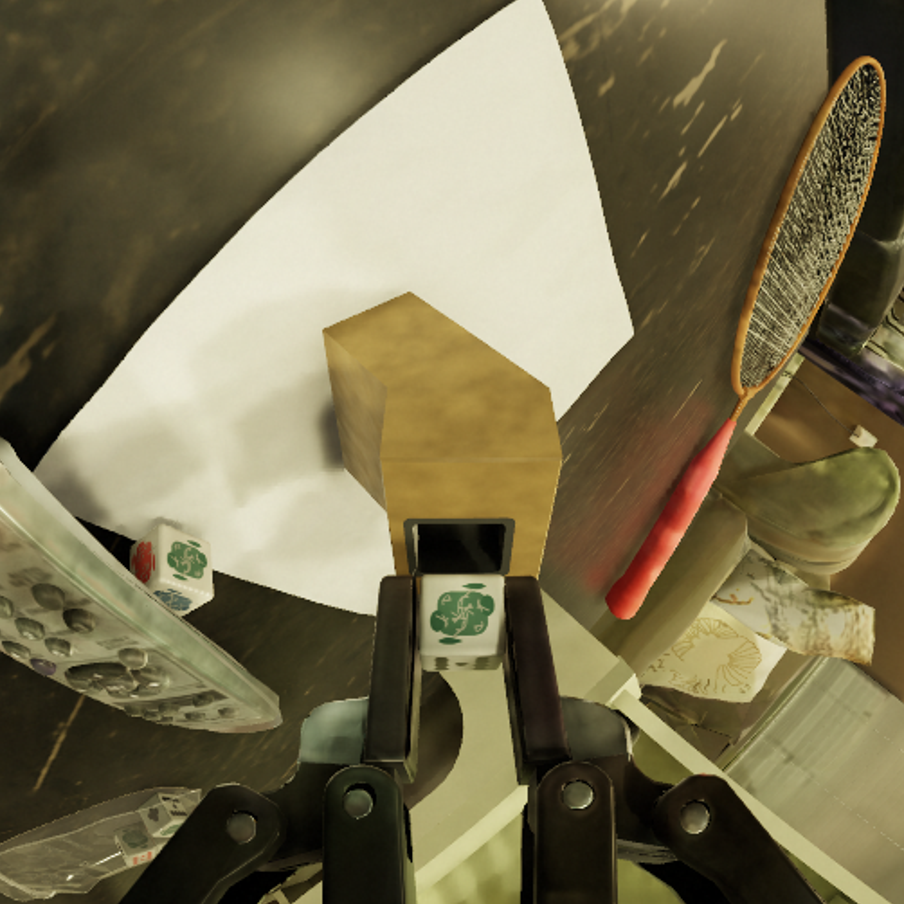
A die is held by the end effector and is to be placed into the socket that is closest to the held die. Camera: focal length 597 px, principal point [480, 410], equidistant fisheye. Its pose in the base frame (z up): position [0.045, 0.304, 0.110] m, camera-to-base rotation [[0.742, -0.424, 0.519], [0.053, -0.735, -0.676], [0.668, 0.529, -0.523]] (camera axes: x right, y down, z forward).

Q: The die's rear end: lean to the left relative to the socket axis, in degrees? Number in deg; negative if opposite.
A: 0
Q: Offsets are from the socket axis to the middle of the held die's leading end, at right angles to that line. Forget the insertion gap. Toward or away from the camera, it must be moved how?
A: Away from the camera
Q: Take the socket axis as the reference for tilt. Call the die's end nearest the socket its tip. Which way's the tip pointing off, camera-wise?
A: Toward the camera.
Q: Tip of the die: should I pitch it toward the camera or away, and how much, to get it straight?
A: Away, 11°
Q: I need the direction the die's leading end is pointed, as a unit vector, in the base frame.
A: [0.63, 0.19, -0.76]
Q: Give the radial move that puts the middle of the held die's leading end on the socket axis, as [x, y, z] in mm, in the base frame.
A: [0.0, -6.0, 0.0]
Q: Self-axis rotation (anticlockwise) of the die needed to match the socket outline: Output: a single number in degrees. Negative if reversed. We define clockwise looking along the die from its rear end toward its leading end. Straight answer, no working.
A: +1
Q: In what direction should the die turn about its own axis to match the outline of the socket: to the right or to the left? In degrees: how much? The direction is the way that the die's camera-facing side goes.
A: 1° left
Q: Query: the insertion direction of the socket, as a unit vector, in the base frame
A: [0.64, 0.00, -0.77]
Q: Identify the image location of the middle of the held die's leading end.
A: [461, 586]
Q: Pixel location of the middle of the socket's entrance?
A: [459, 549]
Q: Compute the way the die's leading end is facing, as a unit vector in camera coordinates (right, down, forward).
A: [-0.03, -0.81, 0.59]
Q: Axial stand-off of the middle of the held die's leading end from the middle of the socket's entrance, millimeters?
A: 13.0 mm
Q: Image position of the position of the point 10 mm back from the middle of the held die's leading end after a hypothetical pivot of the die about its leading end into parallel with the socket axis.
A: [462, 630]
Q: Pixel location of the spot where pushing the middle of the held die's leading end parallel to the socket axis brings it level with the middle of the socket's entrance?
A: [460, 534]
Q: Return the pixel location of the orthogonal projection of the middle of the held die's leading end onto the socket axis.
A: [460, 600]
